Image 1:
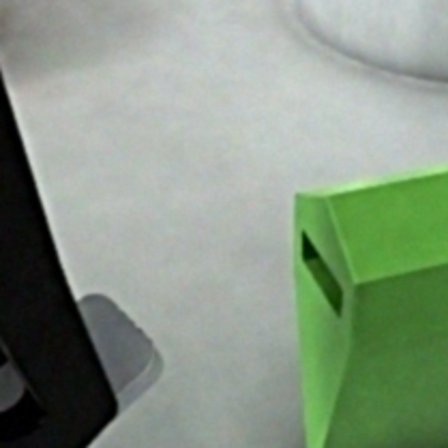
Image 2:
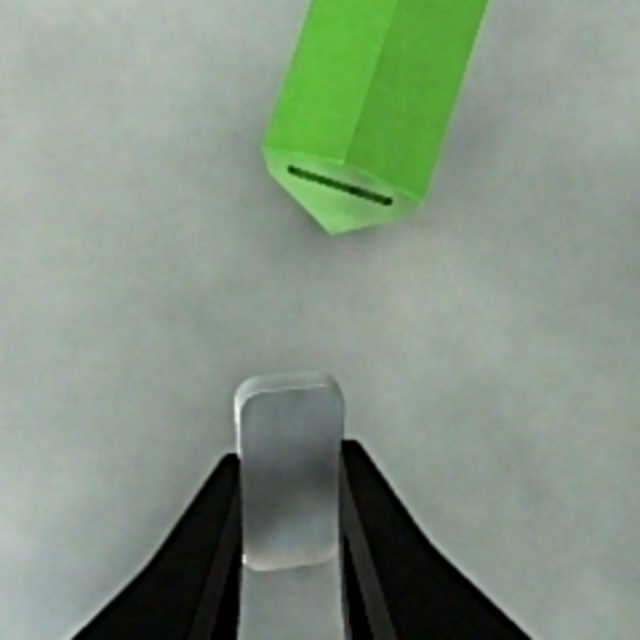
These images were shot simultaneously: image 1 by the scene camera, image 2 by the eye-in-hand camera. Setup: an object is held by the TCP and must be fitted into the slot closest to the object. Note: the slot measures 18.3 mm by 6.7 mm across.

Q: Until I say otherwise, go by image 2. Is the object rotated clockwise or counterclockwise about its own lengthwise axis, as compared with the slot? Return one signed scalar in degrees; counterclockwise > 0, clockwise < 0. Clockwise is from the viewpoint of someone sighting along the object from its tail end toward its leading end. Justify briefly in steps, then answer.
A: Across its leading end, its midline runs from [241, 383] to [336, 375]
Matched to the slot, that would run from [242, 377] to [337, 381]
So it's rolled about 16° clockwise
So: -16
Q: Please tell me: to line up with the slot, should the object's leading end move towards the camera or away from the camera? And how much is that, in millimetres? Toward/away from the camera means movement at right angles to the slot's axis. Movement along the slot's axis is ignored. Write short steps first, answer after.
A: Image 2: leading end at [289, 379], slot at [339, 186]
Image 1: leading end at [135, 324], slot at [321, 273]
Let g be the gap along the axis, d the offset away from image 2's camera, and s the offset to the right in image 2
s ≈ 2.3 mm
In image 2 it looks 32.3 mm out along the axis: 0.98 g + 0.2 d = 32.3
In image 1 it looks 1.4 mm across the axis (down is positive): 0.75 d + 0.66 s = 1.4
Solving: g = 33.0 mm, d = -0.2 mm
So: 0.2 mm away
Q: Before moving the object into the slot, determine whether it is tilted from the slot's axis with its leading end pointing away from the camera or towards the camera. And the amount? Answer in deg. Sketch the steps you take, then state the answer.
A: If it were straight, the object would be seen about 96° from end-on
It's seen about 119° from end-on
Its tail end leans 119 - 96 = 23° away from the camera, so its leading end points towards the camera
So: 23° towards
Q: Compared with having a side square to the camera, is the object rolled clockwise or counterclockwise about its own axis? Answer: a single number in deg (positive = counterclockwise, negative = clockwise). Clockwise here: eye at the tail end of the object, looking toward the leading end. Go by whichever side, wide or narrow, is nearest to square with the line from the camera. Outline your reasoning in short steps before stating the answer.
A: Across its leading end, its midline runs from [241, 383] to [336, 375]
Square to the camera, that would run from [241, 380] to [337, 379]
So it's rolled about 9° clockwise
So: -9
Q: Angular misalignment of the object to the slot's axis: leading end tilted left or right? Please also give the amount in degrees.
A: 17° left
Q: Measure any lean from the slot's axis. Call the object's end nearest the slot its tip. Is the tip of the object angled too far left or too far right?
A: Too far left
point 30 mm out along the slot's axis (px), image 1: [150, 312]
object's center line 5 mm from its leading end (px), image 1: [112, 345]
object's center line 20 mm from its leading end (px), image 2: [290, 482]
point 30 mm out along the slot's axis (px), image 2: [282, 357]
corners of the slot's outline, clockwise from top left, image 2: [286, 164], [394, 199], [389, 206], [288, 173]
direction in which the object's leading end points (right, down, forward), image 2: [0.01, -0.95, -0.32]
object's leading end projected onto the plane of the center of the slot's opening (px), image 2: [352, 190]
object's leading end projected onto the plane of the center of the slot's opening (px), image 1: [326, 280]
